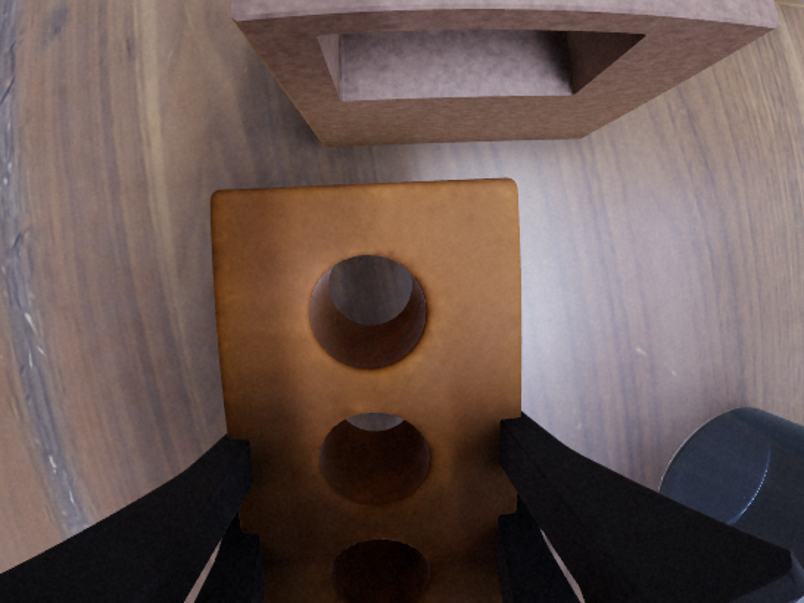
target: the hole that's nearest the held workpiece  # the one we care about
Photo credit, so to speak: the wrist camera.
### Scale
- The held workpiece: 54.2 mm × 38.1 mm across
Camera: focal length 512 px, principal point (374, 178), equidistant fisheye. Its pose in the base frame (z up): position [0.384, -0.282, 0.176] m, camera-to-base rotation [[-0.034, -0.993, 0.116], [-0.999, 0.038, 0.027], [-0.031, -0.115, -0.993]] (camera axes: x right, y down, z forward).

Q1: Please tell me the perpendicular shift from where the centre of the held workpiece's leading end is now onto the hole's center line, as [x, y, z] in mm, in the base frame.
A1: [0.0, -22.6, 9.3]
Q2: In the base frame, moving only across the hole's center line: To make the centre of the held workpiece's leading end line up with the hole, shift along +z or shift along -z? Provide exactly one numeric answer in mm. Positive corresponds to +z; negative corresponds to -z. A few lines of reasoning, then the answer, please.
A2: Move right ≈ 23.2 mm, along [0.00, -1.00, 0.06]
Move farther from the camera ≈ -7.8 mm, along [0.00, -0.06, -1.00]
z: 23.2 × 0.06 + -7.8 × -1.0 = 9.2 mm
Final answer: 9.2
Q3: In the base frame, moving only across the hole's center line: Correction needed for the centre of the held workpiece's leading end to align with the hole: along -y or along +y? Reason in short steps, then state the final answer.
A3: Move right ≈ 23.2 mm, along [0.00, -1.00, 0.06]
Move farther from the camera ≈ -7.8 mm, along [0.00, -0.06, -1.00]
y: 23.2 × -1.0 + -7.8 × -0.06 = -22.7 mm
Final answer: -y
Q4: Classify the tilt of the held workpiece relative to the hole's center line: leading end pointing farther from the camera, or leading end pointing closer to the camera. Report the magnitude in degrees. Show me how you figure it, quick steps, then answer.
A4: If it were straight, the held workpiece would be seen about 84° from end-on
It's seen about 87° from end-on
Its tail end leans 87 - 84 = 3° farther from the camera, so its leading end points closer to the camera
Final answer: 3° closer
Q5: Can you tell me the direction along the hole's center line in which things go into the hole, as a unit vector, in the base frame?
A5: [1.00, 0.00, 0.00]
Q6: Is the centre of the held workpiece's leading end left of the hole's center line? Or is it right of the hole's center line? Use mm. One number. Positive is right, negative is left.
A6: -23.2
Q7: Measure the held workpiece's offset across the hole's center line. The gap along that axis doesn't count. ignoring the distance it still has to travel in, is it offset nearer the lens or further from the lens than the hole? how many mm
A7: further from the lens, 7.8 mm
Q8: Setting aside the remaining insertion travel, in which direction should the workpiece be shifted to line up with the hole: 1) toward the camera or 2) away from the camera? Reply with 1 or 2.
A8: 1
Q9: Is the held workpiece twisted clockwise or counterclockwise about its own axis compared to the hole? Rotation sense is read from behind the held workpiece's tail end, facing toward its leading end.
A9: clockwise
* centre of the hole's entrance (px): (473, 69)
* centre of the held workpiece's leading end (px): (364, 188)
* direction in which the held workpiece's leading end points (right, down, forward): [-0.04, -1.00, 0.07]
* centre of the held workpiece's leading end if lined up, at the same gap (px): (481, 179)
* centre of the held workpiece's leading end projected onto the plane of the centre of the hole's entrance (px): (361, 86)
